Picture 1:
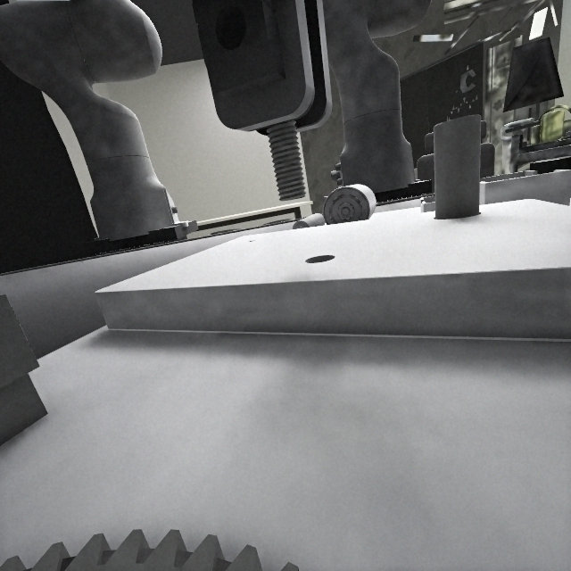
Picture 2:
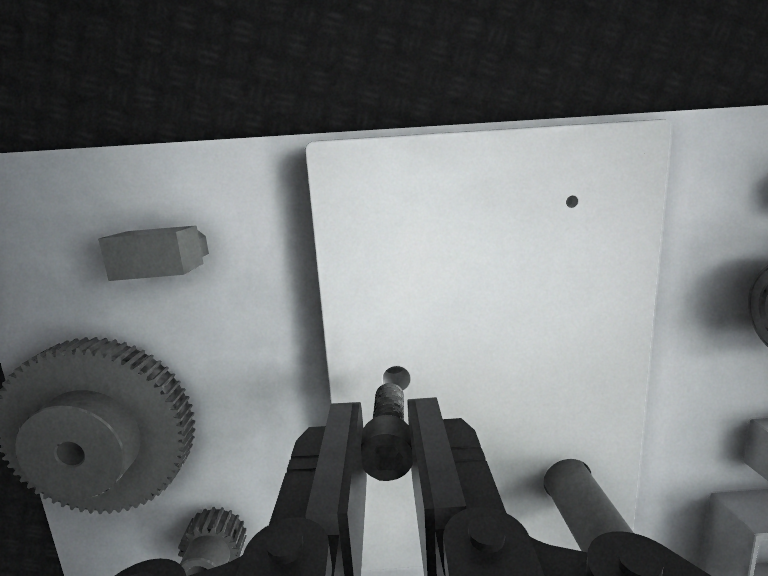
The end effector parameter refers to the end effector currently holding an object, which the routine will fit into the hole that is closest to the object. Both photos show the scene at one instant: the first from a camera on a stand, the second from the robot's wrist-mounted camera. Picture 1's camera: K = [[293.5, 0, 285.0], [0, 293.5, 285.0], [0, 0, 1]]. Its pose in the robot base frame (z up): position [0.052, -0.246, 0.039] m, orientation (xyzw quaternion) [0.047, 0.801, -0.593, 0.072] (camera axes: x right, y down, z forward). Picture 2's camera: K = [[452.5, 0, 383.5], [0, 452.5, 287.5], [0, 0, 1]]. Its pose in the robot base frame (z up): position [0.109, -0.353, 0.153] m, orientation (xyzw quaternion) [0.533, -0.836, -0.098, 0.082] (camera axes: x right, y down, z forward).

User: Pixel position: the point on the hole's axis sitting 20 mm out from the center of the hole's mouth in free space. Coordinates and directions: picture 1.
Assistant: (310, 189)
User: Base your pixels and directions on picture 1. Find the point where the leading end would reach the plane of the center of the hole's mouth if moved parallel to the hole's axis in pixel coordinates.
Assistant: (303, 262)
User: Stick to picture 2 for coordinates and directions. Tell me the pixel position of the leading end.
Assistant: (389, 395)
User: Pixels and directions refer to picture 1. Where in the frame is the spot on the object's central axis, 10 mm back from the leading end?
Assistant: (286, 160)
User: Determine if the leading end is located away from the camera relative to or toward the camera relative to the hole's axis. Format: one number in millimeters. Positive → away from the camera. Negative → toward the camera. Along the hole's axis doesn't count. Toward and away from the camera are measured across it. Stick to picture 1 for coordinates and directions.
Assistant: -1.2
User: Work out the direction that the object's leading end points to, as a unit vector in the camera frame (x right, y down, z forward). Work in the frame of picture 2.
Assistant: [0.04, -0.27, 0.96]
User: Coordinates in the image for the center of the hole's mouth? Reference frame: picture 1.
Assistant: (319, 258)
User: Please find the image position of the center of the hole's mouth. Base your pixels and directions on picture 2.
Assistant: (396, 379)
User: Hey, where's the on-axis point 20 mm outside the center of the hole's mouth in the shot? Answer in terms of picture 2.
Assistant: (400, 411)
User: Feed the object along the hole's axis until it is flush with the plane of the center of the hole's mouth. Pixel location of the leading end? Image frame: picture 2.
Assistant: (386, 367)
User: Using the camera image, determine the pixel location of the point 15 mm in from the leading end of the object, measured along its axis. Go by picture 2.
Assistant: (387, 425)
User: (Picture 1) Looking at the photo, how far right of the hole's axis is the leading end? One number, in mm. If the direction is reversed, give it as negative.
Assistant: -5.0
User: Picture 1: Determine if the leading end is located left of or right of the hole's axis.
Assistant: Left
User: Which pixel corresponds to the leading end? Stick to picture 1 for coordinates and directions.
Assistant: (293, 198)
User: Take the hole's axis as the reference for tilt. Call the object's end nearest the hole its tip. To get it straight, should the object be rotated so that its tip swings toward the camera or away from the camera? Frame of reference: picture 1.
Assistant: Toward the camera
